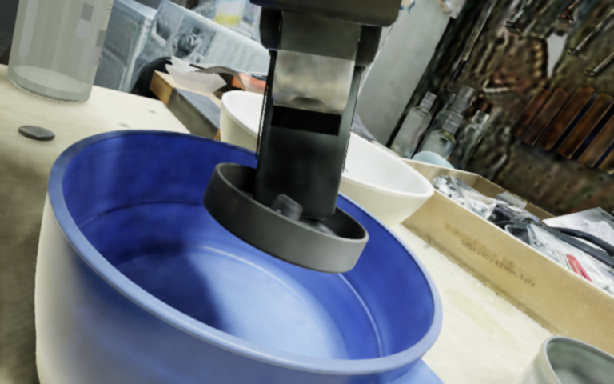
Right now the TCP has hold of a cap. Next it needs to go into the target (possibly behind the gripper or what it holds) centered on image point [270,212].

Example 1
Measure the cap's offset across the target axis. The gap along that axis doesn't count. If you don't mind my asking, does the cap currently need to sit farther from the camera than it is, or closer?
farther
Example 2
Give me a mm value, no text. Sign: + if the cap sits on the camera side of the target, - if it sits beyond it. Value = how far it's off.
19.6
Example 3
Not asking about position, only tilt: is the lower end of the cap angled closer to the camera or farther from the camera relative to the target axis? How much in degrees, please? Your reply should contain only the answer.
closer, 8 degrees
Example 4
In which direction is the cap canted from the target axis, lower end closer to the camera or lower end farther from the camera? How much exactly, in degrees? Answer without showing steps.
closer, 8 degrees
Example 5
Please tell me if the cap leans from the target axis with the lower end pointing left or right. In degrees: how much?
left, 1 degree
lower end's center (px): [280, 229]
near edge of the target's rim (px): [212, 326]
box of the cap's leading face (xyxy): [201, 191, 353, 275]
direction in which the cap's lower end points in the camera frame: [-0.43, 0.89, 0.17]
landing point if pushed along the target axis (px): [271, 248]
